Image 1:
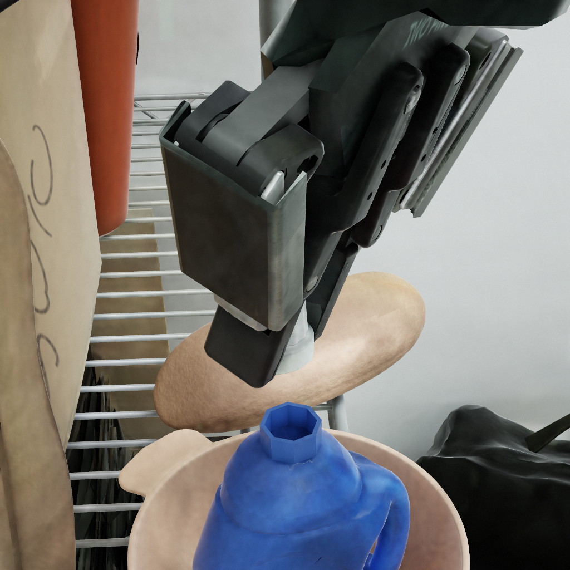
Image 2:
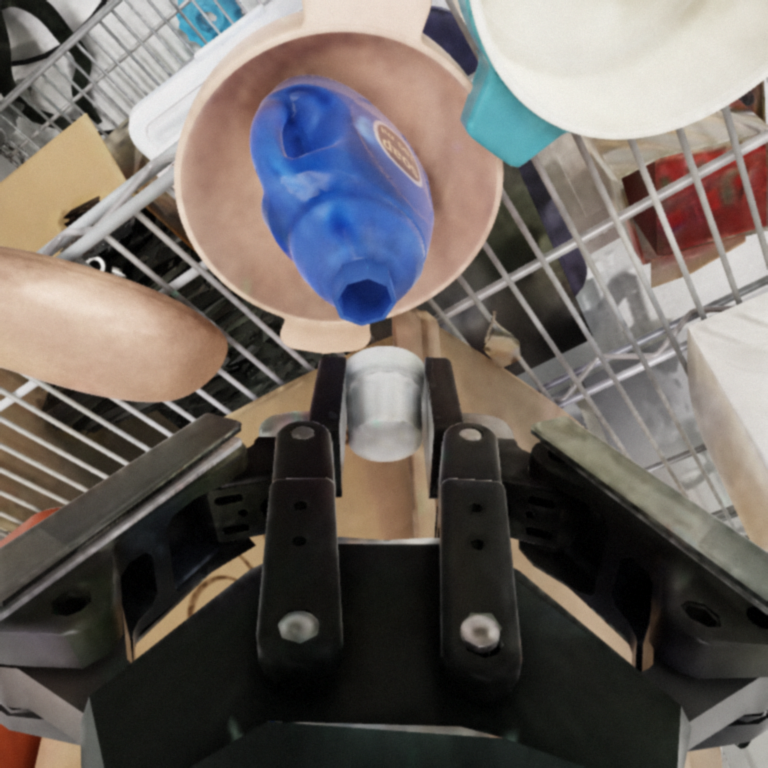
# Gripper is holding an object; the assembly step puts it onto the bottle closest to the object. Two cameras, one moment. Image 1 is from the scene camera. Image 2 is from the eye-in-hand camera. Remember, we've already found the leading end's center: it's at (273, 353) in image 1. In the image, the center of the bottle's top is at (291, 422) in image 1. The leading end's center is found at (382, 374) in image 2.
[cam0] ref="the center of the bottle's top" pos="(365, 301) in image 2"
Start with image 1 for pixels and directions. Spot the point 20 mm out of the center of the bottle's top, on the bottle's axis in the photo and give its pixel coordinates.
(290, 373)

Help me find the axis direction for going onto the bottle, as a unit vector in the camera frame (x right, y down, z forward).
[0.01, 0.82, 0.57]

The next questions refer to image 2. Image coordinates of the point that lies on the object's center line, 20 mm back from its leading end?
(385, 432)

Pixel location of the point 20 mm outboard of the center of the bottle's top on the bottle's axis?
(370, 345)

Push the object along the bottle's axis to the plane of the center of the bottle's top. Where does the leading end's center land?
(373, 311)

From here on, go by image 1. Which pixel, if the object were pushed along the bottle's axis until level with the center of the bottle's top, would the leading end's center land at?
(275, 422)

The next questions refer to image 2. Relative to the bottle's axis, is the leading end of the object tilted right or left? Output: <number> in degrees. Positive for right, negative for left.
4

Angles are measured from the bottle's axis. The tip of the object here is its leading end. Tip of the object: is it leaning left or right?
Right.

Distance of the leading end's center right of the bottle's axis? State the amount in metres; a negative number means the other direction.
0.0022

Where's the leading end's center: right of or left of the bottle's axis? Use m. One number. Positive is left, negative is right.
-0.0022

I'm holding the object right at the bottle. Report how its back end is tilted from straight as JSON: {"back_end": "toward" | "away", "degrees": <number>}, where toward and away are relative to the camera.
{"back_end": "away", "degrees": 5}

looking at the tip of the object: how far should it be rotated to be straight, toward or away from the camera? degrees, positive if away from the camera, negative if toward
+5°

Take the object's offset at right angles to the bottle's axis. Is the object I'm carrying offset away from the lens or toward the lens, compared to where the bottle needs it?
It's offset away from the lens.

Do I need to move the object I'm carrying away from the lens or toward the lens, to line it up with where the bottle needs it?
I need to move it toward the lens.

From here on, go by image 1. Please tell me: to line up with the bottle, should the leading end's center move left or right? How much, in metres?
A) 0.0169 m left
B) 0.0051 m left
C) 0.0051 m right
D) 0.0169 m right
C

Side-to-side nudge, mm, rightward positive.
5.1 mm

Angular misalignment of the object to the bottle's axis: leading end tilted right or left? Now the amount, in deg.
Right, 2°

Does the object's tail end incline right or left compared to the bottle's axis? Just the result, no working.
Left

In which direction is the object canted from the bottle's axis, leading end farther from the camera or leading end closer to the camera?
Closer
